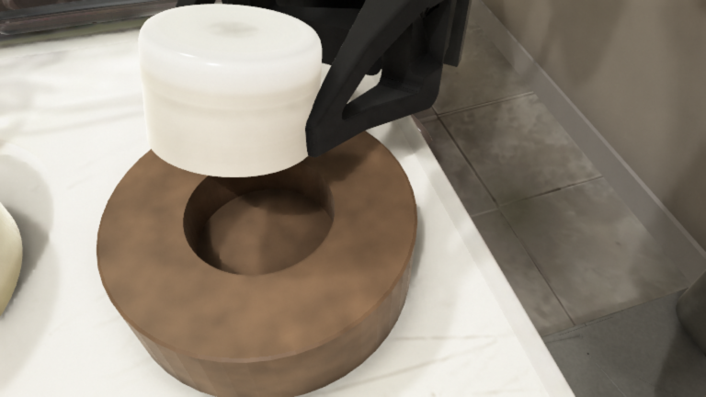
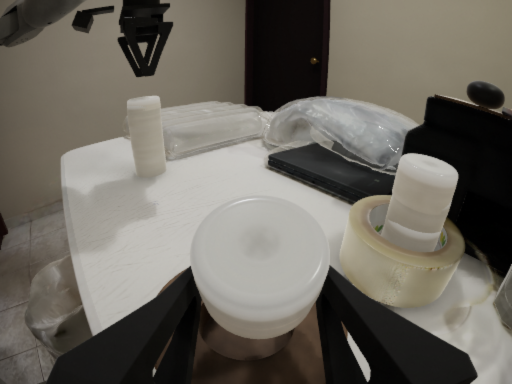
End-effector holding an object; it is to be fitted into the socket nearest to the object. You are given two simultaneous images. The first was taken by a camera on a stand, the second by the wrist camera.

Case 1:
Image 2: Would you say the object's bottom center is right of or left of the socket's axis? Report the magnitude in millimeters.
6.2 mm right

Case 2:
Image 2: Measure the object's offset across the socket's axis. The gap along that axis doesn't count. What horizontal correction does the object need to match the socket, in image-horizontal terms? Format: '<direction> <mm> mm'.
left 6.2 mm

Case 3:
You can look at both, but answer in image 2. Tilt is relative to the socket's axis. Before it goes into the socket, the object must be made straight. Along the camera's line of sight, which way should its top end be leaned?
Away from the camera

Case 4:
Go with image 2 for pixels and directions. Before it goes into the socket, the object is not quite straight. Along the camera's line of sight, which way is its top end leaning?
Toward the camera

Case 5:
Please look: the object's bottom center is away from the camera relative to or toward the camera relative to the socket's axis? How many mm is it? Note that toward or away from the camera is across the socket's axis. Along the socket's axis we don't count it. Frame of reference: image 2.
3.9 mm toward

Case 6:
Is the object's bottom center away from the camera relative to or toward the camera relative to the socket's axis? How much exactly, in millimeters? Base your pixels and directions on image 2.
3.9 mm toward

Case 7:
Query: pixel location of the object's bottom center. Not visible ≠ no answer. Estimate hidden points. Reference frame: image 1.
[234, 132]

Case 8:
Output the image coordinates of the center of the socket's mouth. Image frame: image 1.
[259, 210]

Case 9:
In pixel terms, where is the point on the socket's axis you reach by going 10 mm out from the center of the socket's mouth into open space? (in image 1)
[255, 192]

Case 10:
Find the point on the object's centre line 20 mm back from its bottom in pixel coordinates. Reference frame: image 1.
[233, 74]

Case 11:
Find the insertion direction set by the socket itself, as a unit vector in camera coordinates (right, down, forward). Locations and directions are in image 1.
[0.01, 0.63, 0.77]

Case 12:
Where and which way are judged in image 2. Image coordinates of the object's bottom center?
[258, 283]

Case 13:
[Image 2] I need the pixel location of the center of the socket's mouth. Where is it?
[246, 317]

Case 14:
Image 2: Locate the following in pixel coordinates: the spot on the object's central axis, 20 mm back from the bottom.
[259, 262]

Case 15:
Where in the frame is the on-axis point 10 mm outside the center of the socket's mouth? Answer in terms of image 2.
[246, 307]

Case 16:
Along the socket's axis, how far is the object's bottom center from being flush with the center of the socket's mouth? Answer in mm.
33.3 mm

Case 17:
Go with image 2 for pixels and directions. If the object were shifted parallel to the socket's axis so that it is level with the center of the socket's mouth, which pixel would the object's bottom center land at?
[257, 323]

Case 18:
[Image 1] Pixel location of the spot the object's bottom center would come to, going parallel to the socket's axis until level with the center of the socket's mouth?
[250, 197]

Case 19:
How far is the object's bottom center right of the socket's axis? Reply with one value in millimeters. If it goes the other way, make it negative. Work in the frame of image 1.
-2.3
